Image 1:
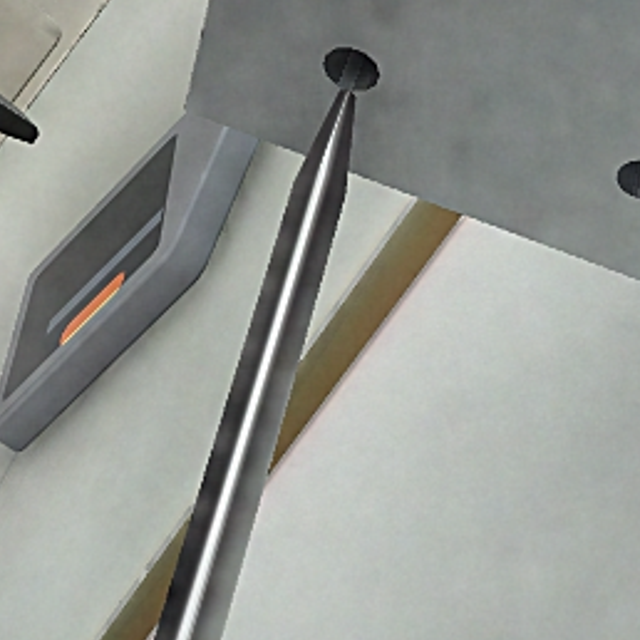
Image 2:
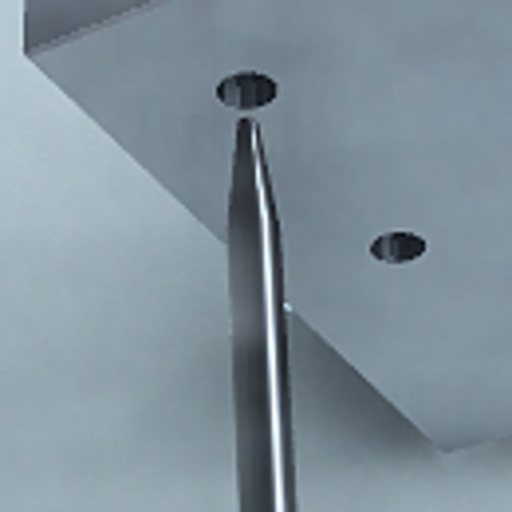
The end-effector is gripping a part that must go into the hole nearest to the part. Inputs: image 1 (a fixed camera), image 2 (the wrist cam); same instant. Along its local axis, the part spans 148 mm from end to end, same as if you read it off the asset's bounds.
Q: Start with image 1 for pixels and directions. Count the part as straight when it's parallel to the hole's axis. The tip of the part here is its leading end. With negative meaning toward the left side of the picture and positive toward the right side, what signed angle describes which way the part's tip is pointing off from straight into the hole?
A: -3.3°
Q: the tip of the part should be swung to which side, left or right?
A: right
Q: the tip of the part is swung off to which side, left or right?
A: left
